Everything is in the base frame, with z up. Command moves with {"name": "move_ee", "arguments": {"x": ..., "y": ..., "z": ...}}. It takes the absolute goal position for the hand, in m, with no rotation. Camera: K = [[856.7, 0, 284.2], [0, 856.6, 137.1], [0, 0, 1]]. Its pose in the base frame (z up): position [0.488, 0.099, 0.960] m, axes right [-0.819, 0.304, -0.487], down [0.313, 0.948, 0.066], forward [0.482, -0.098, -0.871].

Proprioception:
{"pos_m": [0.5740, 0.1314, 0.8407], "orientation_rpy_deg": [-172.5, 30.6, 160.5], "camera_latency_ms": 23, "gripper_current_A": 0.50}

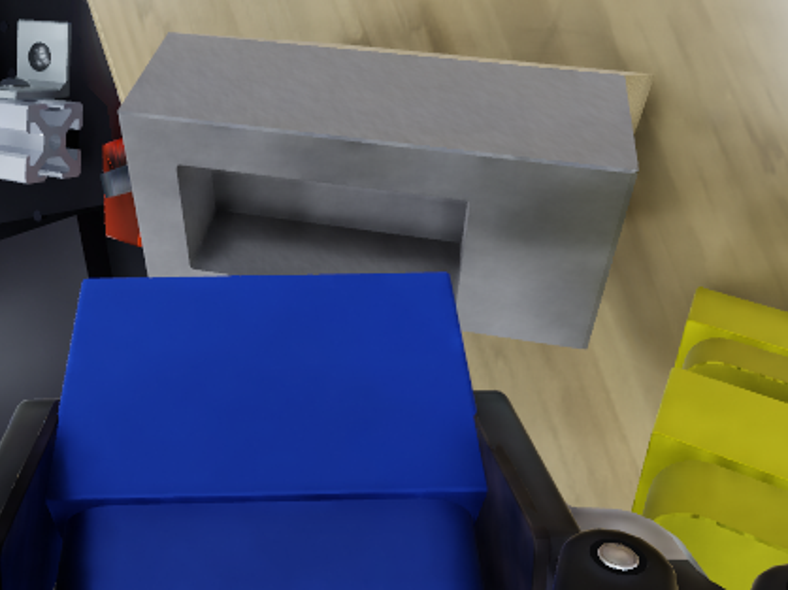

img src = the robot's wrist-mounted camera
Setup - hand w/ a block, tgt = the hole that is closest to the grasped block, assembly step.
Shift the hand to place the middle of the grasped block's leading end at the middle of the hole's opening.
{"name": "move_ee", "arguments": {"x": 0.5814, "y": 0.1198, "z": 0.7986}}
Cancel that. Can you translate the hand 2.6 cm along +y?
{"name": "move_ee", "arguments": {"x": 0.5740, "y": 0.1574, "z": 0.8407}}
